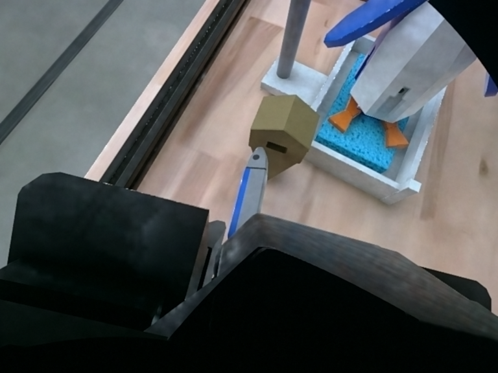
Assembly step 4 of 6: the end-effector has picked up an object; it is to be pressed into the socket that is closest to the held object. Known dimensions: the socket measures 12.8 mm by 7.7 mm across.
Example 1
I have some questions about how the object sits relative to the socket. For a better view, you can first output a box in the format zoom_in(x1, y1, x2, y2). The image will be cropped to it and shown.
zoom_in(210, 100, 330, 220)
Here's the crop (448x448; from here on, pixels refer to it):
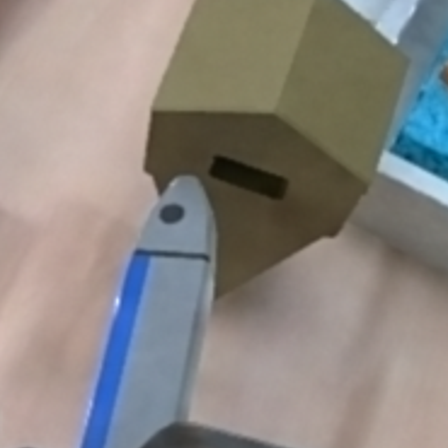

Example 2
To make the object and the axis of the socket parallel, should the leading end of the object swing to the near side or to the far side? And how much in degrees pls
Near side, 11 deg

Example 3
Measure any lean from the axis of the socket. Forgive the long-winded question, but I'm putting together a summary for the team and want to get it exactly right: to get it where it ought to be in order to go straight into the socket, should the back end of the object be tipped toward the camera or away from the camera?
Away

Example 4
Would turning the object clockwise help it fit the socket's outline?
Yes.

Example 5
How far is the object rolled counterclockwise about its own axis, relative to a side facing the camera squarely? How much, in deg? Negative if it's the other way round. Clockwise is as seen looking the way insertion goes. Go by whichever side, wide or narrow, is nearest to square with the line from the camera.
+15
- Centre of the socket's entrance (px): [248, 178]
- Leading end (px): [190, 188]
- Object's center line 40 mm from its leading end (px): [138, 417]
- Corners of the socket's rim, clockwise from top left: [214, 153], [291, 180], [281, 201], [207, 176]
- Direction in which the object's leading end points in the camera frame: [0.20, -0.85, 0.50]
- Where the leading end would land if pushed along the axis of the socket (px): [202, 156]
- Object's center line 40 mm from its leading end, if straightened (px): [100, 423]
